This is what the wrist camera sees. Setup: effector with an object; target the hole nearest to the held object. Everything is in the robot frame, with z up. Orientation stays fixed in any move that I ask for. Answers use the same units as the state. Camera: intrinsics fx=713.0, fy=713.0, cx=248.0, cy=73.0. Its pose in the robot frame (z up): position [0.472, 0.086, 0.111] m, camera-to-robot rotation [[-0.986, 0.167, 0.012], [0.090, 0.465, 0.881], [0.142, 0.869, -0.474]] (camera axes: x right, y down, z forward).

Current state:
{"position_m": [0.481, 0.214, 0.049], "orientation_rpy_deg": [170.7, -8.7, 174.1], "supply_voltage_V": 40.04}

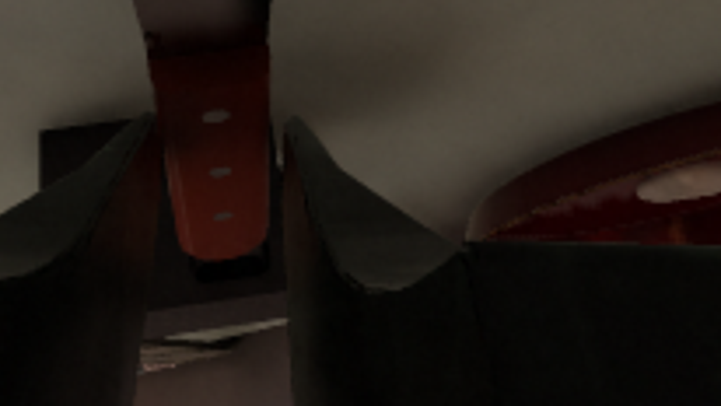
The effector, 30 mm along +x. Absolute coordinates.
[0.511, 0.214, 0.049]
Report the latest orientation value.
[170.7, -8.7, 174.1]
